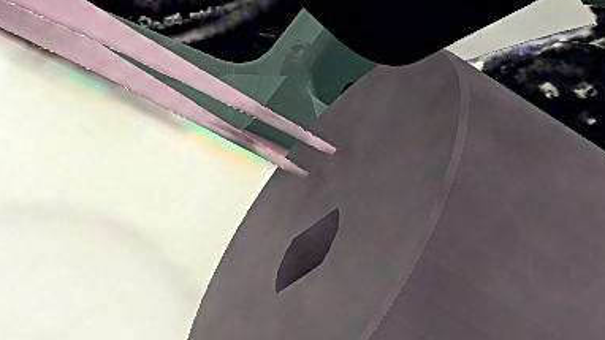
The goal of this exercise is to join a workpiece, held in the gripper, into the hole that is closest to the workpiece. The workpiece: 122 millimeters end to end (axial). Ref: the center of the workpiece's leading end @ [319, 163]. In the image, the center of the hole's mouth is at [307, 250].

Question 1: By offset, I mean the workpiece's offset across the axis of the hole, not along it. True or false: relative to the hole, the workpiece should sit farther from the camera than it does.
False
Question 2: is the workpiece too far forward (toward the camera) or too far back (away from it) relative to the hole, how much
too far back, 4.5 mm
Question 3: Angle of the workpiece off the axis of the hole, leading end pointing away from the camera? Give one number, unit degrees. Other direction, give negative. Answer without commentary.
-2.9
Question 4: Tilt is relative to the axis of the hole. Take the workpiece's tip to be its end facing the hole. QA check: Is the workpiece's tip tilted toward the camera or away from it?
The tip is tilted 2.9° toward the camera.
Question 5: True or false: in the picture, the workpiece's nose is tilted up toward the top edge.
True
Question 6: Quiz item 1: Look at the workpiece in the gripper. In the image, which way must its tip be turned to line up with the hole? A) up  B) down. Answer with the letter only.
B
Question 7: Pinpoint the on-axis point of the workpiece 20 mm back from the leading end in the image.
[139, 64]
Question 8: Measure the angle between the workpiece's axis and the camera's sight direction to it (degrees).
73.6
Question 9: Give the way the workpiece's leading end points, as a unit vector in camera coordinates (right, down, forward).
[0.88, 0.44, 0.19]
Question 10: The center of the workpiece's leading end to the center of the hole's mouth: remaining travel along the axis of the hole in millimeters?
2.0 mm
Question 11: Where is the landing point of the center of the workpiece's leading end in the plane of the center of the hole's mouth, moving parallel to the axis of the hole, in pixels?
[336, 174]
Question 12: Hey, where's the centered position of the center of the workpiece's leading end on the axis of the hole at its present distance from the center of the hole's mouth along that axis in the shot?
[290, 240]
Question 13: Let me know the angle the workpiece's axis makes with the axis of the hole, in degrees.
3.7
